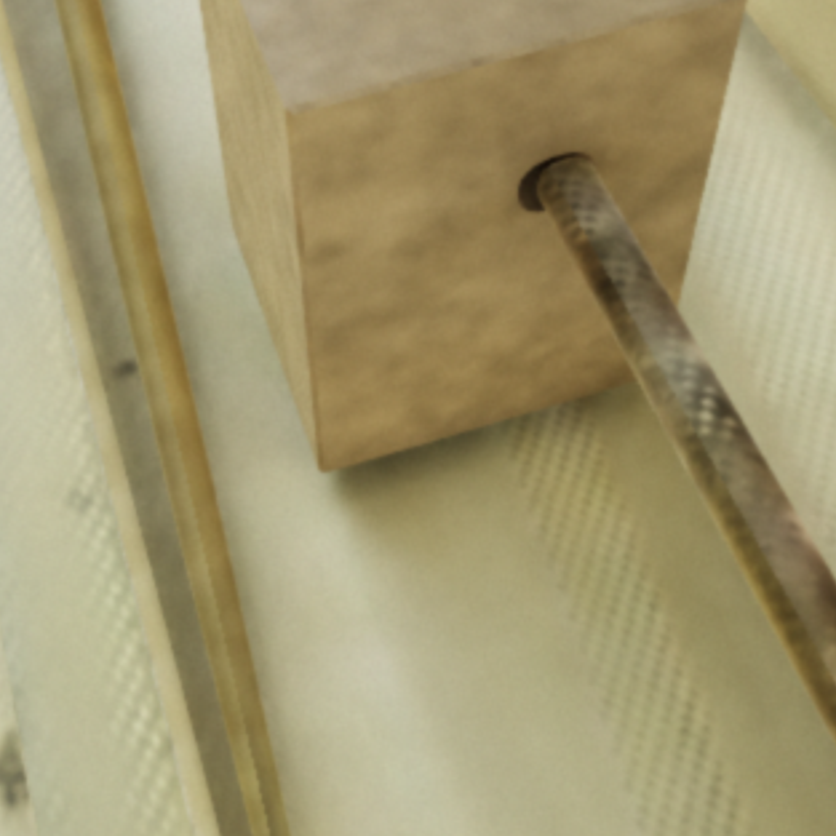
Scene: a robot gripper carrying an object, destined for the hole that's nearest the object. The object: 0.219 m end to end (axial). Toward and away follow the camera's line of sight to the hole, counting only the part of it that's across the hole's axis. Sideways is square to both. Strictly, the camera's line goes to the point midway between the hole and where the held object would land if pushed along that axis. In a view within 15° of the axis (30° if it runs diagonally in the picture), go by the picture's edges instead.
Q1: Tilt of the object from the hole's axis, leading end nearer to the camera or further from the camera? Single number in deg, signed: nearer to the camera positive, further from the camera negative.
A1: -1

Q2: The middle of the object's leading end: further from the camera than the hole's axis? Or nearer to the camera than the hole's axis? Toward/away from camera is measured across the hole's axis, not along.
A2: nearer

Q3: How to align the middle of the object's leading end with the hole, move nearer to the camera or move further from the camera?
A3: further
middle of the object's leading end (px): (562, 174)
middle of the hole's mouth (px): (556, 182)
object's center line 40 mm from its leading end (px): (792, 582)
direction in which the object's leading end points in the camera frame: [-0.28, -0.71, 0.65]
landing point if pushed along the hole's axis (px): (555, 162)
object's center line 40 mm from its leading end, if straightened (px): (792, 585)
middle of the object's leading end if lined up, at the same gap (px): (562, 194)
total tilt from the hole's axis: 1 deg
